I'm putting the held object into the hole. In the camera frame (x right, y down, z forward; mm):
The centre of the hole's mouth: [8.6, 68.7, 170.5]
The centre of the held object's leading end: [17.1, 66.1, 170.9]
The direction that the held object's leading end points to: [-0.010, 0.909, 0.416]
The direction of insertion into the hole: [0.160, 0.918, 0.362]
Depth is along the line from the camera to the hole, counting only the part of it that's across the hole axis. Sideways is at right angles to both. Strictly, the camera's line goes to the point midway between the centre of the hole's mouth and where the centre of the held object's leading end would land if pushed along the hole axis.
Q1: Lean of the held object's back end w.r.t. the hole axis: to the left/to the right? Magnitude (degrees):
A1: right, 9.5 degrees

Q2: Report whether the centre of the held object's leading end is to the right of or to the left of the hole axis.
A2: right

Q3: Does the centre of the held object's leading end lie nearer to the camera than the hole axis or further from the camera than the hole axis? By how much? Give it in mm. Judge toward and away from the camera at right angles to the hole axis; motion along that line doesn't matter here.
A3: further, 1 mm

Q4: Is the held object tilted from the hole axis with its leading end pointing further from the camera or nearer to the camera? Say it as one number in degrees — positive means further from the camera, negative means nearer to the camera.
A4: 3.6
